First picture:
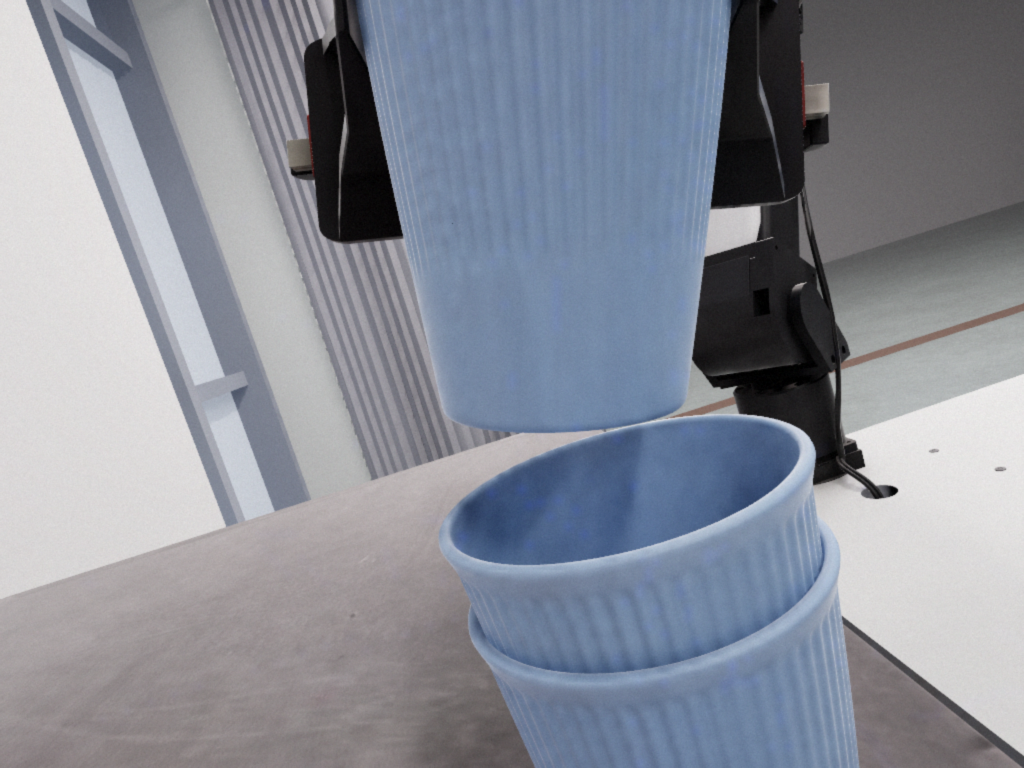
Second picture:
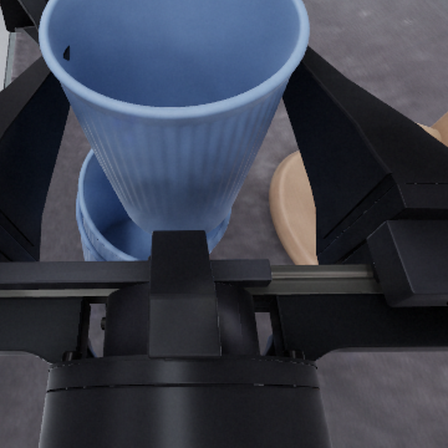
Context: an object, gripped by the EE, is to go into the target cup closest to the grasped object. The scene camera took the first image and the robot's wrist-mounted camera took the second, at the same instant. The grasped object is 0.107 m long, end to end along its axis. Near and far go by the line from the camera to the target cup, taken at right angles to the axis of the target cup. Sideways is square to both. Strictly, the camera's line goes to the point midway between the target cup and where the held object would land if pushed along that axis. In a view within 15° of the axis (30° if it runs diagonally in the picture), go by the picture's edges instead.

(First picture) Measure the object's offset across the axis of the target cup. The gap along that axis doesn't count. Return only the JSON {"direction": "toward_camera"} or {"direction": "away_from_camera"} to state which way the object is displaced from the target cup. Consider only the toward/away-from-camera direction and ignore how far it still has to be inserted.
{"direction": "away_from_camera"}
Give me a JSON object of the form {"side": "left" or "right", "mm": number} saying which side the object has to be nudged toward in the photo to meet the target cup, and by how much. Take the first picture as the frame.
{"side": "right", "mm": 6.5}
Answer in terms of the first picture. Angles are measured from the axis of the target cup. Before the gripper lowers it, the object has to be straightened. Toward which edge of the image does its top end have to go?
Left
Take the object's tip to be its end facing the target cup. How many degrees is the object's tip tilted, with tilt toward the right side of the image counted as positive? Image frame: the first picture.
-13°
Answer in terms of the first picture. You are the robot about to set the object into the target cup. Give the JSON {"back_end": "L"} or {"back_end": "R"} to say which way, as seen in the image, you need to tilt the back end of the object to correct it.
{"back_end": "L"}
